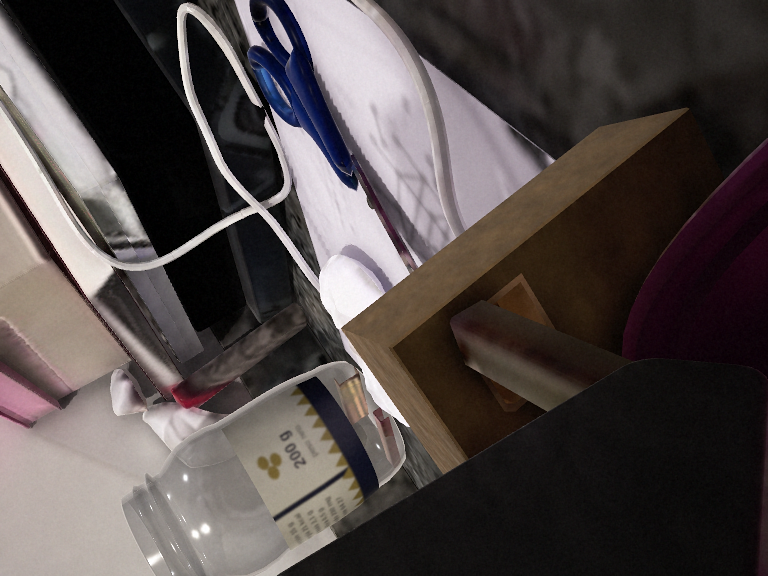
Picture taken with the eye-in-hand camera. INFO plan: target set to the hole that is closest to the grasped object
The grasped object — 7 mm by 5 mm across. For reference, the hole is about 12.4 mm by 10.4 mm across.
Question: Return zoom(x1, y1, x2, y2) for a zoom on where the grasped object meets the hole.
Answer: zoom(280, 140, 660, 520)
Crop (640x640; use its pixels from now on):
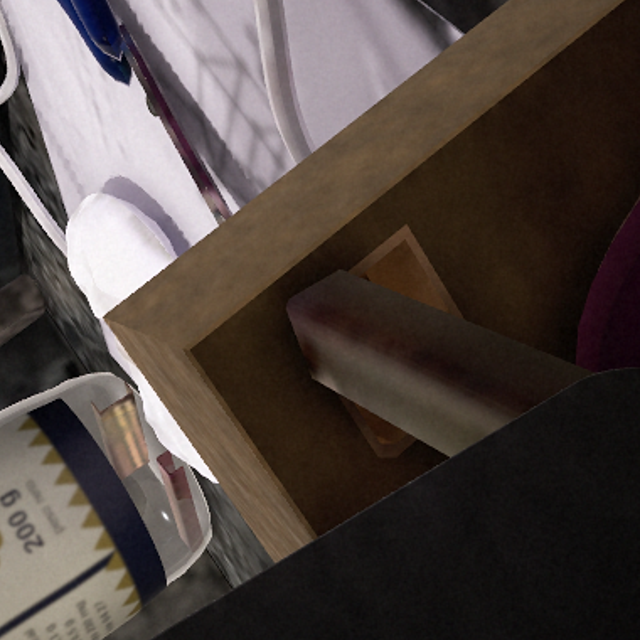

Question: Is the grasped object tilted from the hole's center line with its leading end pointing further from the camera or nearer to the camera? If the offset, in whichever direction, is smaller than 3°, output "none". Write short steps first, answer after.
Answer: If it were straight, the grasped object would be seen about 28° from end-on
It's seen about 35° from end-on
Its rear end leans 35 - 28 = 7° further from the camera, so its leading end points nearer to the camera
Answer: nearer

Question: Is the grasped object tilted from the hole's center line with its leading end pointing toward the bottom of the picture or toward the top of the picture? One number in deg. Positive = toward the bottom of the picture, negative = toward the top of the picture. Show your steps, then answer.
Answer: Leading end at (327, 326)
20 mm back along its center line: (507, 415)
If it were straight, that would be at (489, 370)
The difference has a component of 39.1 px toward the bottom of the picture
At about 17.37 px/mm, that's 39.1 / 17.37 = 2.3 mm
Its rear end leans asin(2.3 / 20) = 7° that way, so its leading end points toward the top of the picture
Answer: -7

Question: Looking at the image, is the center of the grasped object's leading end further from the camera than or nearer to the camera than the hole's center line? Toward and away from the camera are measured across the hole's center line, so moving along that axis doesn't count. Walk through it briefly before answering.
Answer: Leading end at (327, 326), hole at (395, 346)
Gap along the axis ≈ 1.3 mm
Pushed straight in, it lands at (318, 324)
Its miss has a component of 79.8 px nearer to the camera
Scale that way ≈ 11.83 px/mm
Offset = 79.8 / 11.83 = 6.7 mm
Answer: nearer

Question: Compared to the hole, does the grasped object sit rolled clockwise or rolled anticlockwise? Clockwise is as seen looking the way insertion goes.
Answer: clockwise

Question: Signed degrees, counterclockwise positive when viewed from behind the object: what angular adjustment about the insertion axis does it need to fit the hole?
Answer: +9

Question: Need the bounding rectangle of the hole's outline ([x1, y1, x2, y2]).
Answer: [302, 238, 483, 452]

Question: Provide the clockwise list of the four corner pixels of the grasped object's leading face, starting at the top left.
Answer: (283, 302), (339, 269), (368, 350), (314, 383)

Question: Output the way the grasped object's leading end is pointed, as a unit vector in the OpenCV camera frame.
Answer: [-0.41, -0.20, 0.89]

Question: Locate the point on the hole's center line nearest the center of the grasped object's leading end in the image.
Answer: (404, 348)
